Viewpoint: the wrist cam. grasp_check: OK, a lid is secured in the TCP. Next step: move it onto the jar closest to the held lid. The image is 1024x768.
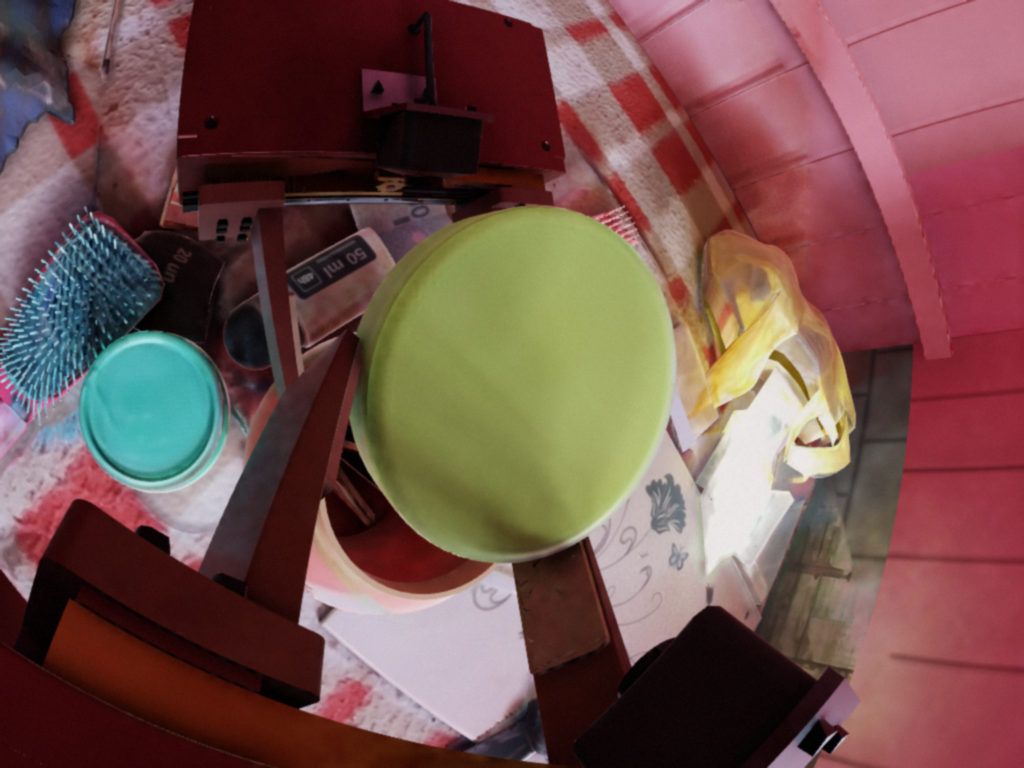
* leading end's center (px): (516, 383)
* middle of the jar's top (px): (435, 485)
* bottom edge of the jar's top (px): (433, 600)
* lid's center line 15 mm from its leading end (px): (549, 395)
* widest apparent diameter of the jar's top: 234 px
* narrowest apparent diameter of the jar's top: 212 px
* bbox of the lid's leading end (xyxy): [348, 212, 638, 537]
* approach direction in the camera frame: [-0.56, 0.08, 0.82]
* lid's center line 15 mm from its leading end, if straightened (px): (554, 377)
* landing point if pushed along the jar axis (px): (435, 395)
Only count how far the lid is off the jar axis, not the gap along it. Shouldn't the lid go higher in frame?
No
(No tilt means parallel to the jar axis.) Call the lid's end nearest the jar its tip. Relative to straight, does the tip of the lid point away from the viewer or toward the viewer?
away
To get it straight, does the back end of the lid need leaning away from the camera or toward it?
Away from the camera
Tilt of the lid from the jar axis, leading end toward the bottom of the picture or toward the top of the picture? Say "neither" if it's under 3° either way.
up
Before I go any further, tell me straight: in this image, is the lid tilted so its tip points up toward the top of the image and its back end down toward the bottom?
Yes
